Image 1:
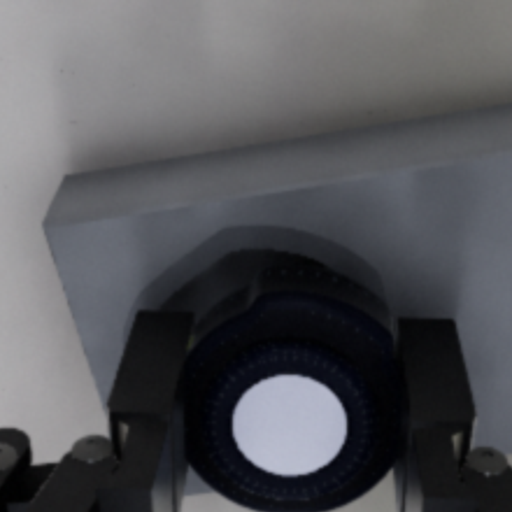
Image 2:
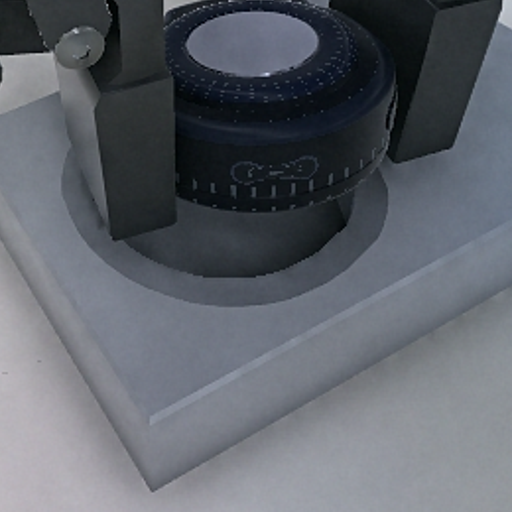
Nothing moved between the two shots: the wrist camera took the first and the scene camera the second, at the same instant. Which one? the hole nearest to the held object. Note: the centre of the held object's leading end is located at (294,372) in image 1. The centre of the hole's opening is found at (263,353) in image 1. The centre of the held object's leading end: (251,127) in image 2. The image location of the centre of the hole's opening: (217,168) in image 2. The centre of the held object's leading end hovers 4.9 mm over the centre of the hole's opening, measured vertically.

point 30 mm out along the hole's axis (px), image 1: (251,509)
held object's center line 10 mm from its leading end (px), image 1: (292,410)
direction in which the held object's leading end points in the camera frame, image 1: [0.03, -0.34, 0.94]
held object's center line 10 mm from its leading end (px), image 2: (250,53)
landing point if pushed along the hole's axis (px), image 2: (248,156)
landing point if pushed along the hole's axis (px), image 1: (295,351)
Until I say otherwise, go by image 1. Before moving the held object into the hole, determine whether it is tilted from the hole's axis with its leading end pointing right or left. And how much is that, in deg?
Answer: right, 1°
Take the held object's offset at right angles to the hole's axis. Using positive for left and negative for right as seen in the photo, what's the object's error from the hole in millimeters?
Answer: -4.3 mm
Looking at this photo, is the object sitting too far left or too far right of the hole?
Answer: It's sitting too far right.
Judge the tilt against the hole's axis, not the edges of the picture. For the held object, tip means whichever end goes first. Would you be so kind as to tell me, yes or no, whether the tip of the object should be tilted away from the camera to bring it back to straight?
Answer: No
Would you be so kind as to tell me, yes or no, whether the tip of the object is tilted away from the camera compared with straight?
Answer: Yes
